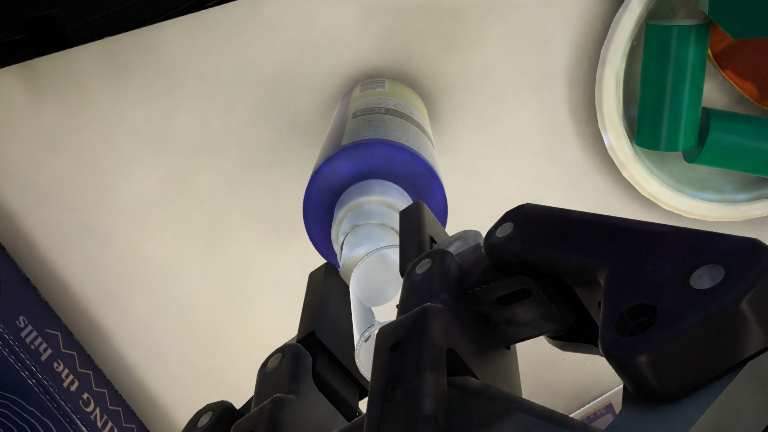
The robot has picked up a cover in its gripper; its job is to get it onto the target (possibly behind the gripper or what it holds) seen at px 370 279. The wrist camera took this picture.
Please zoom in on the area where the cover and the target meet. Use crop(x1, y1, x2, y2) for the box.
crop(330, 220, 540, 430)
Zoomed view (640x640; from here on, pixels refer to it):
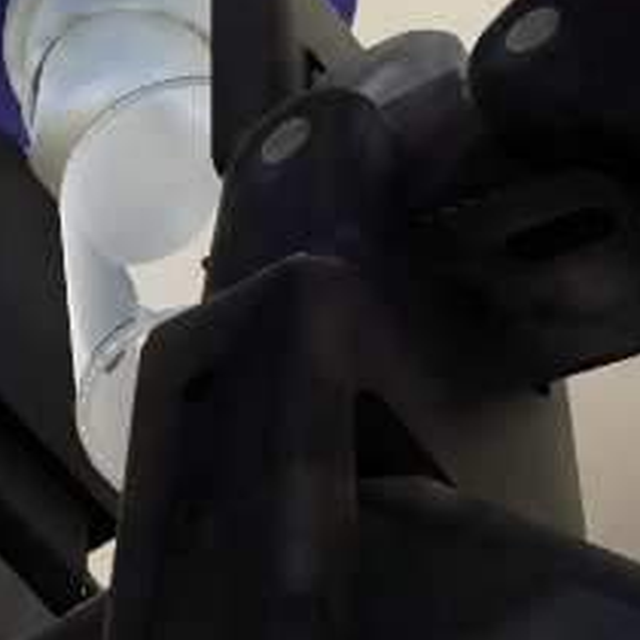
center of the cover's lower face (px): (206,203)
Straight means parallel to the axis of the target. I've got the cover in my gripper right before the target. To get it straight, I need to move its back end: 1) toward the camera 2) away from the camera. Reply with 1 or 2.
1
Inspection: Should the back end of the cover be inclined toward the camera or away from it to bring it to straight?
The back end should be inclined 4° toward the camera.
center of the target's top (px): (123,182)
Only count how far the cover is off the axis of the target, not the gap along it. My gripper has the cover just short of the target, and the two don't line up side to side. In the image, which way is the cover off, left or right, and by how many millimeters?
Right, 7 mm
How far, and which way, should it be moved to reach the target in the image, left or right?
7 mm left
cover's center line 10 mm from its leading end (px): (204,263)
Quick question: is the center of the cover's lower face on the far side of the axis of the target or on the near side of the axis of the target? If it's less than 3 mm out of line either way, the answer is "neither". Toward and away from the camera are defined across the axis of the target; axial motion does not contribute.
neither
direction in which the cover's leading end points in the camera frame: [0.03, -0.41, 0.91]
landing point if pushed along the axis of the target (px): (206,186)
